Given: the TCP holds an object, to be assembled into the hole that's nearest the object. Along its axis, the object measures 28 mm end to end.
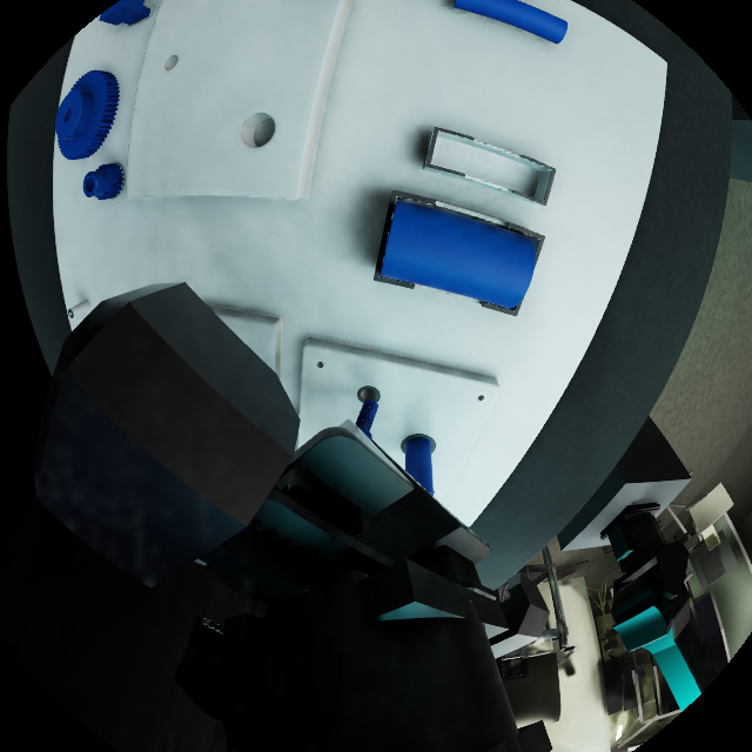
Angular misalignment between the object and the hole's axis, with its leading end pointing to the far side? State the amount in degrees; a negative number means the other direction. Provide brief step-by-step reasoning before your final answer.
Leading end at (371, 404)
10 mm back along its center line: (365, 418)
If it were straight, that would be at (369, 416)
The difference has a component of 2.6 px to the far side
At about 1.48 px/mm, that's 2.6 / 1.48 = 1.8 mm
Its back end leans asin(1.8 / 10) = 10° that way, so its leading end points to the near side
Answer: -10
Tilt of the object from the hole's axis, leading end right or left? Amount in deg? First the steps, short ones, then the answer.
Leading end at (371, 404)
10 mm back along its center line: (365, 418)
If it were straight, that would be at (369, 416)
The difference has a component of 3.0 px left
At about 1.97 px/mm, that's 3.0 / 1.97 = 1.5 mm
Its back end leans asin(1.5 / 10) = 9° that way, so its leading end points right
Answer: right, 9°
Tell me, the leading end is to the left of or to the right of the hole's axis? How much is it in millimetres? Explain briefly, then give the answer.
Leading end at (371, 404), hole at (368, 395)
Gap along the axis ≈ 9.2 mm
Pushed straight in, it lands at (372, 394)
Its miss has a component of 3.8 px right
Scale that way ≈ 1.8 px/mm
Offset = 3.8 / 1.8 = 2.1 mm
Answer: right, 2.1 mm
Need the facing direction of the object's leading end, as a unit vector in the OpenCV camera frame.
[0.26, -0.65, 0.72]
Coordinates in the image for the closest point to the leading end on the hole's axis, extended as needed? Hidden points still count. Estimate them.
(367, 405)
